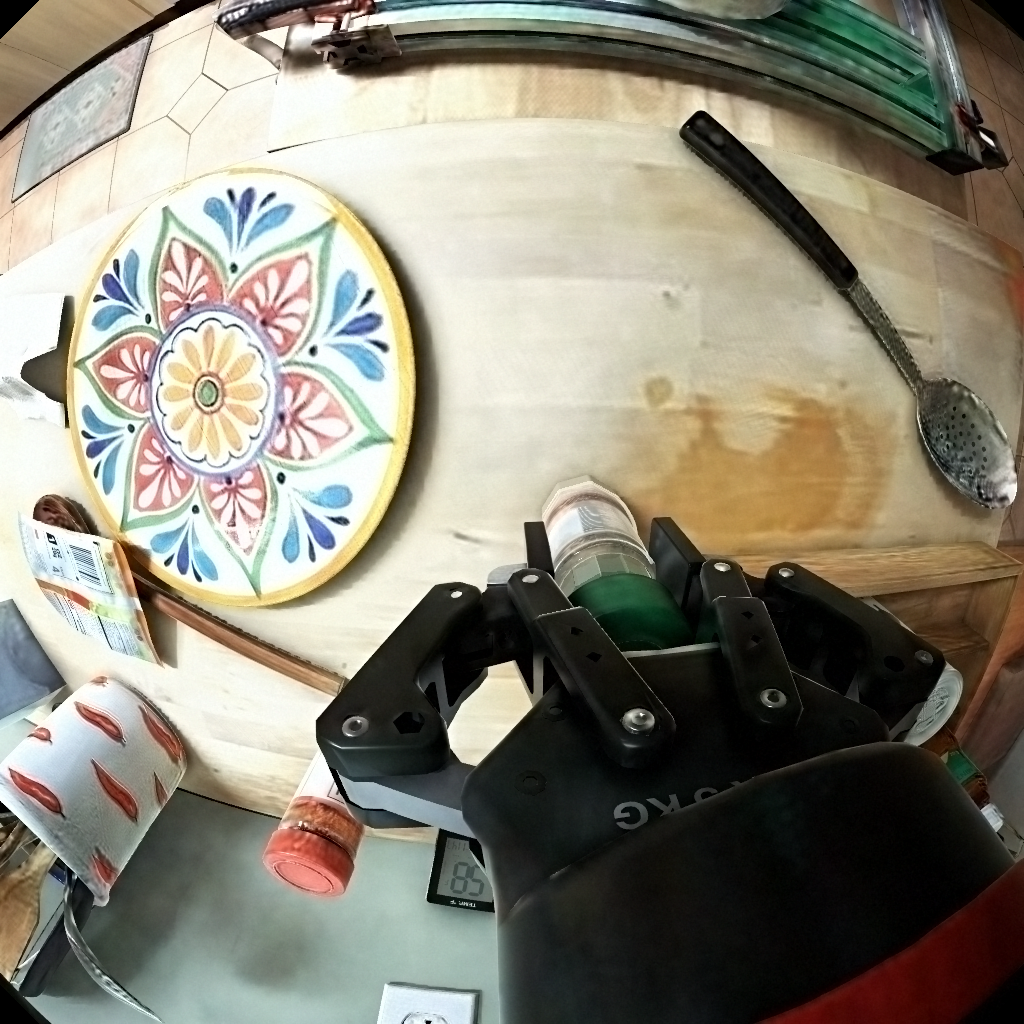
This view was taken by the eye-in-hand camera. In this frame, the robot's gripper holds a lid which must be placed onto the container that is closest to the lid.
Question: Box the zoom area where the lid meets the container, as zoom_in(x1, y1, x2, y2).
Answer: zoom_in(480, 530, 700, 750)
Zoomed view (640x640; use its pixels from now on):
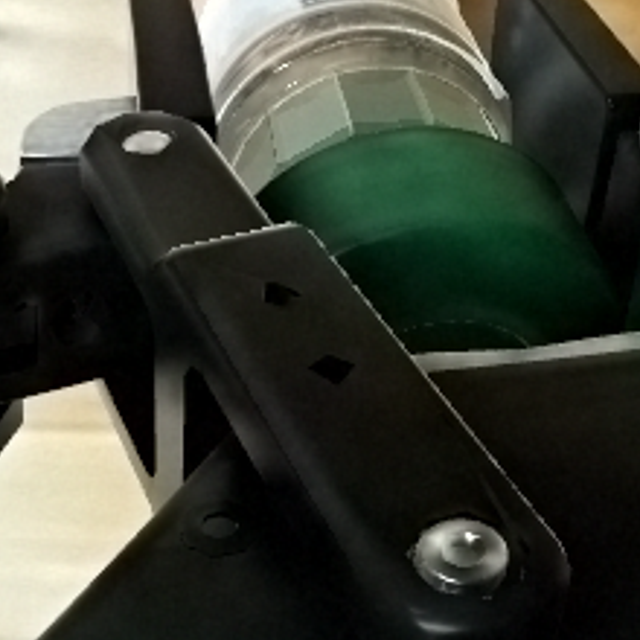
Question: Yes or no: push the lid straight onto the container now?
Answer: No. Tilt the lid's tail end 9° nearer to the camera, pivoting on its leading end. Shift the lid 2.2 mm further from the camera. Then guide it straight on.
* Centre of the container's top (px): [388, 257]
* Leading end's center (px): [395, 281]
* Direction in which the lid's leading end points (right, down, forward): [-0.01, -0.44, 0.90]
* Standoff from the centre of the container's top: 8.5 mm
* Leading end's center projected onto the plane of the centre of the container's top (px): [383, 241]
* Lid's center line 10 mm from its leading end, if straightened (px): [410, 333]
